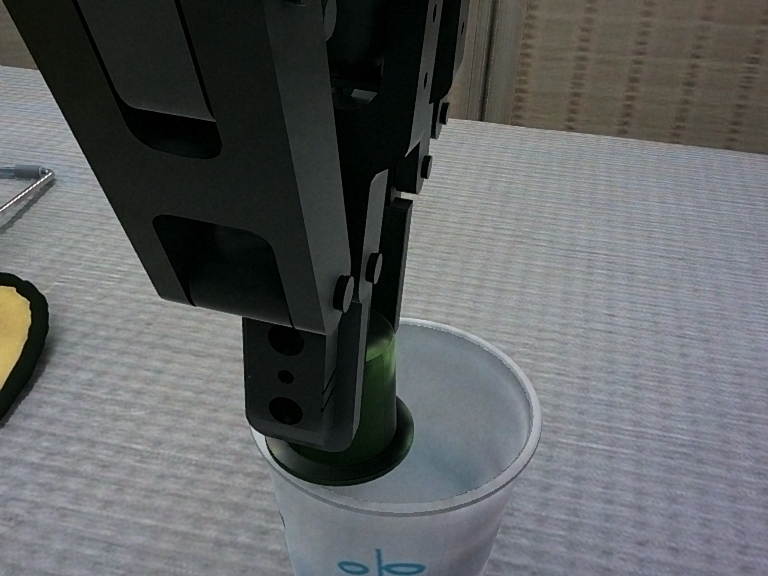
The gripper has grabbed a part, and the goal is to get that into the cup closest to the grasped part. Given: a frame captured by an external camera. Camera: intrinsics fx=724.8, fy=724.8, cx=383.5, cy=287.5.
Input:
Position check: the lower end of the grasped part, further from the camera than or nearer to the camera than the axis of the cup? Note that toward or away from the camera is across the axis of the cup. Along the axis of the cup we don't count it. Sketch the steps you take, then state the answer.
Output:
Leading end at (339,430), cup at (394,397)
Gap along the axis ≈ 3.9 mm
Pushed straight in, it lands at (339,443)
Its miss has a component of 47.3 px nearer to the camera
Scale that way ≈ 2.81 px/mm
Offset = 47.3 / 2.81 = 16.8 mm
=> nearer
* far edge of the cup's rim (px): (393,320)
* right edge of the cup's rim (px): (529,401)
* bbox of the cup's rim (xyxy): [259, 320, 529, 502]
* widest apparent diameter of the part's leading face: 149 px
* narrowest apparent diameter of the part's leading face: 104 px
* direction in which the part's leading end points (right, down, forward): [-0.03, 0.85, 0.53]
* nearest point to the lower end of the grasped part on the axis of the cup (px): (395,385)
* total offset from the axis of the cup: 21.3 mm
